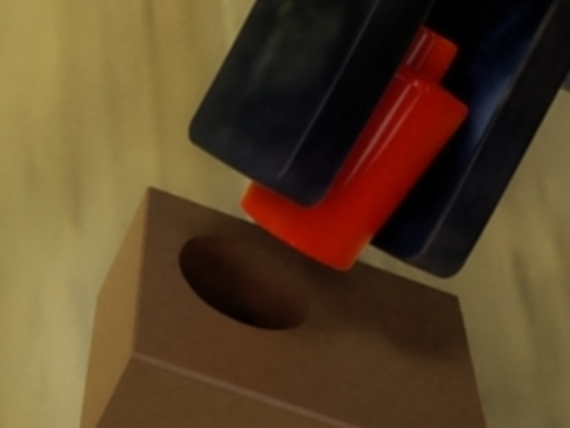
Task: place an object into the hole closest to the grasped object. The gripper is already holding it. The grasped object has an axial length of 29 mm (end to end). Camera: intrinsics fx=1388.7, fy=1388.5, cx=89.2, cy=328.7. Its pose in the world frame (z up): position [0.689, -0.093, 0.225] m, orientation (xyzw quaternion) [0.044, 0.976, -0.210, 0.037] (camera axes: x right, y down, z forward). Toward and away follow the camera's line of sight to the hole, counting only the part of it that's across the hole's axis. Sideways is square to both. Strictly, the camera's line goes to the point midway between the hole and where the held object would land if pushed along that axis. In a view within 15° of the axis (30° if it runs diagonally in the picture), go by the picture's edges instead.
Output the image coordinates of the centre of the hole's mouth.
(244, 281)

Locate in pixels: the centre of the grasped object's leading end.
(293, 236)

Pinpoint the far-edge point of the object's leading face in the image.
(296, 227)

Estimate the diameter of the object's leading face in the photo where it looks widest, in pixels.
129 px

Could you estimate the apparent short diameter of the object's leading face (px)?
20 px

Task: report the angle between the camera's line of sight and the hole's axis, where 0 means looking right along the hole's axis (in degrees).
58°

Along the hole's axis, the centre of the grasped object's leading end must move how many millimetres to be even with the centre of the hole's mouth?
9 mm

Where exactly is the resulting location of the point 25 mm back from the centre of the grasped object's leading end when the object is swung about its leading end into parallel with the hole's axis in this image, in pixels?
(390, 61)

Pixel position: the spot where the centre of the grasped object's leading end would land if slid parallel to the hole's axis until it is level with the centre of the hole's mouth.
(262, 292)

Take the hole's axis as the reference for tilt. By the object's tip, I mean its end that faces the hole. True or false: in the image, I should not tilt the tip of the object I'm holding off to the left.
True

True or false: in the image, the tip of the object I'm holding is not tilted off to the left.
False

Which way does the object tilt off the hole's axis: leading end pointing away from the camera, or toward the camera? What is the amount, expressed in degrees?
toward, 20°

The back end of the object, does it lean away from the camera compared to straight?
Yes

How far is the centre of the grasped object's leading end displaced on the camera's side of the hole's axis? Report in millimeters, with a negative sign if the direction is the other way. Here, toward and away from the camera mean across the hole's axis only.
0

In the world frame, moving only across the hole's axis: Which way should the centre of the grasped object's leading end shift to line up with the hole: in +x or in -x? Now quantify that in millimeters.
+x, 2 mm

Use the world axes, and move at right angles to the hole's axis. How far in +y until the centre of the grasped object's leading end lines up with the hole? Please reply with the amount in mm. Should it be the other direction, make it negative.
-2

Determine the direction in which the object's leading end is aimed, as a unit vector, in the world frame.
[0.59, 0.59, -0.55]

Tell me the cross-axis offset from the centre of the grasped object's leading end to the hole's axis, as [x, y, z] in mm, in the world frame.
[2.0, -1.6, 0.3]

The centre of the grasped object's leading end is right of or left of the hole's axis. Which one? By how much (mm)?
right, 3 mm

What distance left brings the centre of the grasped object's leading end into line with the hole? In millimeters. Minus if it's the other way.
3
